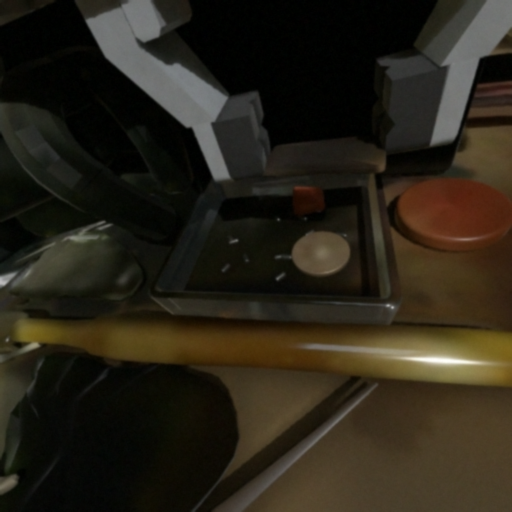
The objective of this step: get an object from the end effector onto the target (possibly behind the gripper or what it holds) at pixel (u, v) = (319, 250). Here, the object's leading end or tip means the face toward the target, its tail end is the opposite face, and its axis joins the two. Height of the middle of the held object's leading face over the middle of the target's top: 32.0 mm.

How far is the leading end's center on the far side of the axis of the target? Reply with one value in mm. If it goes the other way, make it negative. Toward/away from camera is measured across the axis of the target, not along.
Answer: 3.4

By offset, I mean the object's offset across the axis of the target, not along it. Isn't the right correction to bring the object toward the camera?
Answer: Yes

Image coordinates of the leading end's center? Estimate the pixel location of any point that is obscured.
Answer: (321, 160)

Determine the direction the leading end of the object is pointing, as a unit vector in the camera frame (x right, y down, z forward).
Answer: [0.25, 0.67, 0.69]

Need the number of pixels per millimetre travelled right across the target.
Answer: 2.9

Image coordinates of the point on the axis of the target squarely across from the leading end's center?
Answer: (310, 169)

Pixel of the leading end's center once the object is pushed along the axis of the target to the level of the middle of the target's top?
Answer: (327, 242)
